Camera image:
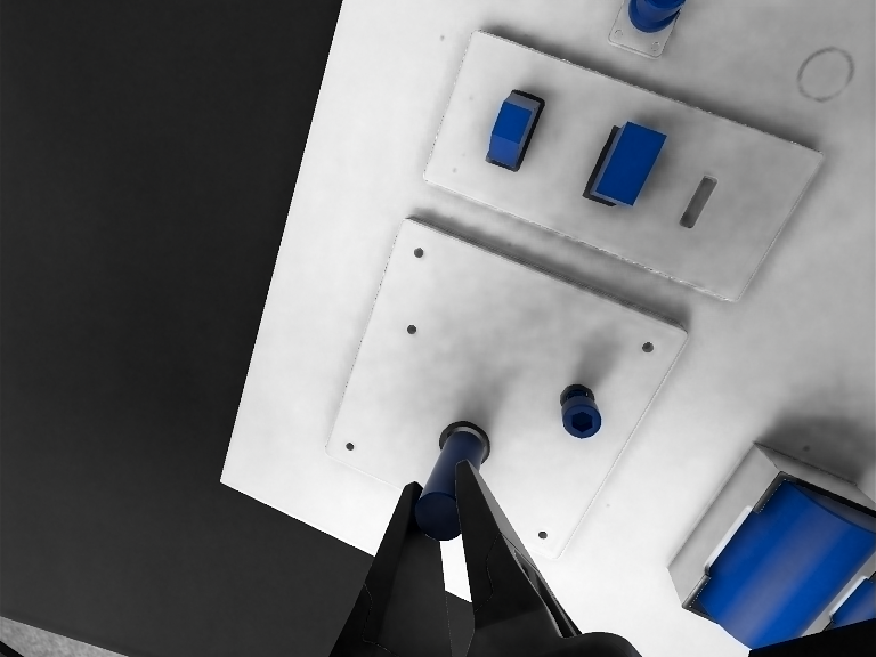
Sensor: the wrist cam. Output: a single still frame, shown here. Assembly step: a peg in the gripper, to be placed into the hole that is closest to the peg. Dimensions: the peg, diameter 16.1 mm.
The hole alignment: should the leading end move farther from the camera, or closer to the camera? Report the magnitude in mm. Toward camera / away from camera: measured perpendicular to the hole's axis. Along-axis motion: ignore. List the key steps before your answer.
Leading end at [464, 449], hole at [464, 445]
Gap along the axis ≈ 2.5 mm
Pushed straight in, it lands at [465, 446]
Its miss has a component of 0.5 px farther from the camera
Scale that way ≈ 2.15 px/mm
Offset = 0.5 / 2.15 = 0.2 mm
Answer: closer, 0.2 mm
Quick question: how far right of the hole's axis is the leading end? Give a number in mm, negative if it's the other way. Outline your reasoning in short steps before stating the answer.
Leading end at [464, 449], hole at [464, 445]
Gap along the axis ≈ 2.5 mm
Pushed straight in, it lands at [465, 446]
Its miss has a component of 0.7 px right
Scale that way ≈ 2.44 px/mm
Offset = 0.7 / 2.44 = 0.3 mm
Answer: 0.3
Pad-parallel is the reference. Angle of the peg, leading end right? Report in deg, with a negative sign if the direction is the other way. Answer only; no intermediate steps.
0
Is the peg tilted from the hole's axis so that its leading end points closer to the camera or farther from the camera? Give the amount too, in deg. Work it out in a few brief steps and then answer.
Leading end at [464, 449]
30 mm back along its center line: [451, 485]
If it were straight, that would be at [452, 493]
The difference has a component of 6.5 px closer to the camera
At about 2.49 px/mm, that's 6.5 / 2.49 = 2.6 mm
Its rear end leans asin(2.6 / 30) = 5° that way, so its leading end points farther from the camera
Answer: farther, 5°
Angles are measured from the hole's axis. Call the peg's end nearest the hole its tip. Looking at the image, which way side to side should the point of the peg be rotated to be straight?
Left
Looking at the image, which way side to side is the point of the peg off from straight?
Right
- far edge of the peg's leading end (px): [459, 466]
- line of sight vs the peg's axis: 26°
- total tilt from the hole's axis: 5°
